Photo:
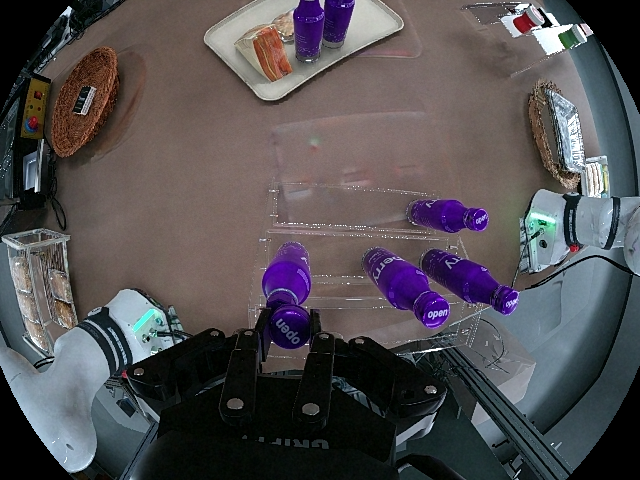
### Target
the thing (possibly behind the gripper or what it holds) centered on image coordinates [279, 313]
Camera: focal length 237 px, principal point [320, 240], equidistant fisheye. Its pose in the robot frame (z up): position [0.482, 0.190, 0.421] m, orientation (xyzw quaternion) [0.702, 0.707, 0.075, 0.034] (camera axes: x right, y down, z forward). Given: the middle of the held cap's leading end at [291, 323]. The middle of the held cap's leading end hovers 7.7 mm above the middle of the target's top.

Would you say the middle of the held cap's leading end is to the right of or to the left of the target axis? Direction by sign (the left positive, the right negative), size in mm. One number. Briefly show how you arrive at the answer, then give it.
Leading end at [291, 323], target at [279, 313]
Gap along the axis ≈ 7.7 mm
Pushed straight on, it lands at [291, 318]
Its miss has a component of 12.6 px to the right
Scale that way ≈ 1.35 px/mm
Offset = 12.6 / 1.35 = 9.3 mm
Answer: -9.3
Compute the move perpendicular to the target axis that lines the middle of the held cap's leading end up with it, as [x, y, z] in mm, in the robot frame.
[-4.0, -8.8, 0.0]
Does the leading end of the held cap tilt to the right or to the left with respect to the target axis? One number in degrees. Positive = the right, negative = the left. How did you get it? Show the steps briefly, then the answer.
Leading end at [291, 323]
10 mm back along its center line: [290, 327]
If it were straight, that would be at [290, 330]
The difference has a component of 0.8 px to the left
At about 1.48 px/mm, that's 0.8 / 1.48 = 0.5 mm
Its tail end leans asin(0.5 / 10) = 3° that way, so its leading end points to the right
Answer: 3
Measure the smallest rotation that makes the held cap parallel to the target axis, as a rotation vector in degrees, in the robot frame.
[-1, 12, 0]
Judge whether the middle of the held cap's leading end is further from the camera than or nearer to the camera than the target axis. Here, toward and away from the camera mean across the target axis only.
Further
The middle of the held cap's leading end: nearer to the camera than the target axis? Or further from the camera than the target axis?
Further
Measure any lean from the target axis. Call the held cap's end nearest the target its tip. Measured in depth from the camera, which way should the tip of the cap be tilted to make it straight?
Toward the camera
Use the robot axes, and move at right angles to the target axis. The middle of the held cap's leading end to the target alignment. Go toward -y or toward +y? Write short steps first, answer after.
Move to the right ≈ -9.3 mm, along [0.18, 0.98, 0.00]
Move further from the camera ≈ -2.3 mm, along [0.98, -0.18, 0.00]
y: -9.3 × 0.98 + -2.3 × -0.18 = -8.7 mm
Answer: -y
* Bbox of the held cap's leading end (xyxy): [271, 303, 311, 341]
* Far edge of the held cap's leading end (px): [288, 341]
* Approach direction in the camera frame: [-0.06, -0.15, 0.99]
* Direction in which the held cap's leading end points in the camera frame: [-0.04, 0.06, 1.00]
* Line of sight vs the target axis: 27°
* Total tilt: 12°
